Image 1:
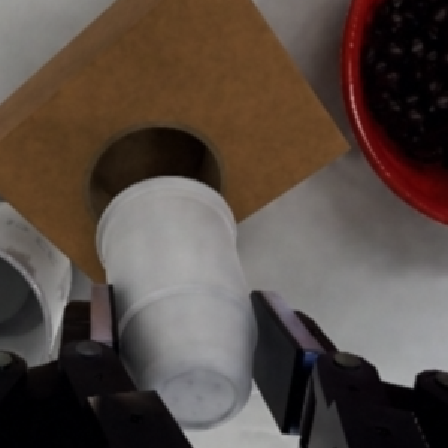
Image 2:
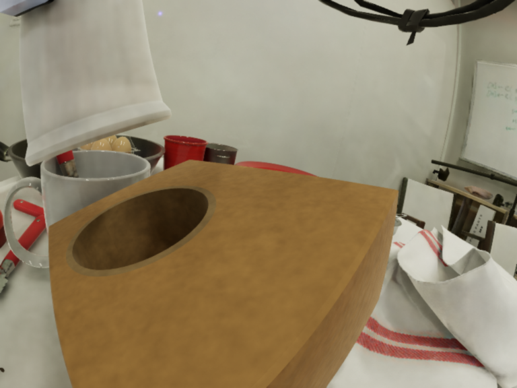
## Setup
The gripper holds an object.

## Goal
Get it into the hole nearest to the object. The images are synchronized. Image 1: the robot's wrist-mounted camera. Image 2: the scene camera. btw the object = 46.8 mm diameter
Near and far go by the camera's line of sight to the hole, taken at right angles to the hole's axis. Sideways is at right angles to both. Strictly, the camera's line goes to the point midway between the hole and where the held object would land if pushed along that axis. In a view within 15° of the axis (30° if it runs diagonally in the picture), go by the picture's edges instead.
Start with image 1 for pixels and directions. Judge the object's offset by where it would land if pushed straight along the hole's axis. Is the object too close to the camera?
No.
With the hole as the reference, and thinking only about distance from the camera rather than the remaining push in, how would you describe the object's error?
Further from the camera than the target
